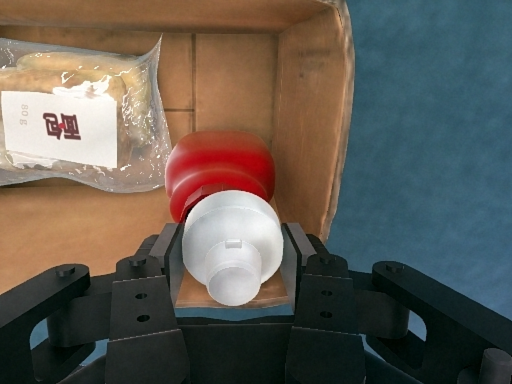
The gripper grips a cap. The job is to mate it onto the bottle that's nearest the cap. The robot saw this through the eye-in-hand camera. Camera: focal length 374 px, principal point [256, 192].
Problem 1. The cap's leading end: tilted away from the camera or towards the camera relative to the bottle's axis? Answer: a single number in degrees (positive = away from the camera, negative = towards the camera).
-7
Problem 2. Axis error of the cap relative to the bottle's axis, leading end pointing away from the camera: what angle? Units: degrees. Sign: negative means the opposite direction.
-7
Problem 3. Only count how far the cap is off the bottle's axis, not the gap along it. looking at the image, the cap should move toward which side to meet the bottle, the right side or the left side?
the left side
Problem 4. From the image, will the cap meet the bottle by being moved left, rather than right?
Yes
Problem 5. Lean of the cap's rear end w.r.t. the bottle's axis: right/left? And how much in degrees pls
0 deg
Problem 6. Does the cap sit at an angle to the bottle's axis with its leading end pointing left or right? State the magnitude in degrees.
0 deg
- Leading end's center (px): [232, 232]
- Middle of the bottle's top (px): [218, 229]
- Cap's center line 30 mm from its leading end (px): [233, 276]
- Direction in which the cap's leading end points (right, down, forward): [-0.06, -0.45, 0.89]
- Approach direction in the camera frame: [-0.07, -0.34, 0.94]
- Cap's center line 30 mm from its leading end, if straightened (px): [234, 268]
